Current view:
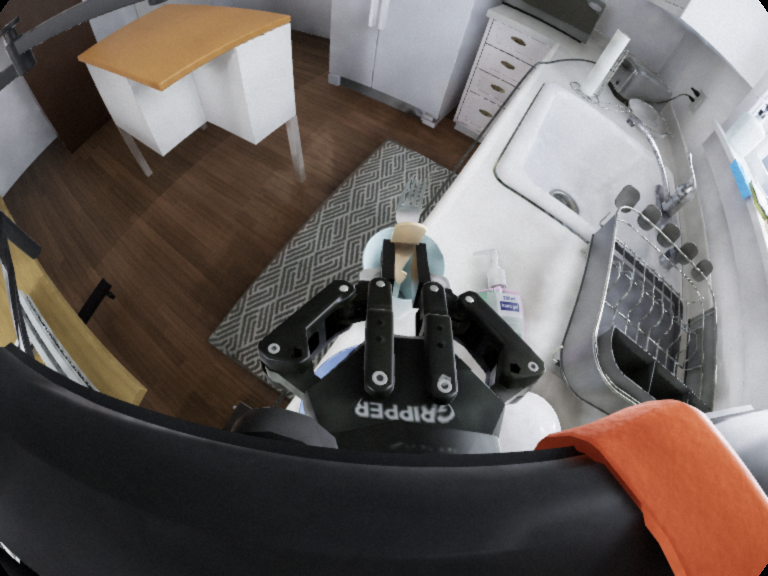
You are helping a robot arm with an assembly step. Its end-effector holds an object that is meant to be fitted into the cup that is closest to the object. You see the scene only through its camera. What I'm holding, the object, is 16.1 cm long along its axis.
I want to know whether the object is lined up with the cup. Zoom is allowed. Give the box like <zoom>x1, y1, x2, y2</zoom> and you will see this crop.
<zoom>260, 170, 490, 400</zoom>
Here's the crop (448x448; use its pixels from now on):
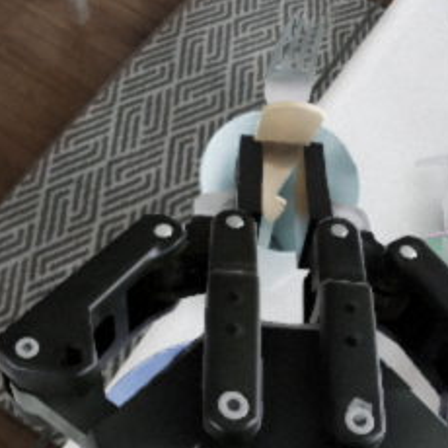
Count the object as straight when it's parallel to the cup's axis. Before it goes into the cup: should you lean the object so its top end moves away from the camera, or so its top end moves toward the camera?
away
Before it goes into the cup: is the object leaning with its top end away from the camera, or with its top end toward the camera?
toward
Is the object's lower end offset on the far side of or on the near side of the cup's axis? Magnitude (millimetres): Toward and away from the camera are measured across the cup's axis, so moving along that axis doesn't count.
near side, 31 mm
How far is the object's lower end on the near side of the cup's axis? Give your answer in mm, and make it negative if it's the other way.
+31
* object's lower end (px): (248, 217)
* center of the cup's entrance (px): (282, 177)
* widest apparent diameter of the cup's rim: 158 px
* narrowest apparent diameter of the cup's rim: 136 px
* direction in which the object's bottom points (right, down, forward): [-0.07, 0.17, 0.98]
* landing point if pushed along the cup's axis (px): (247, 220)
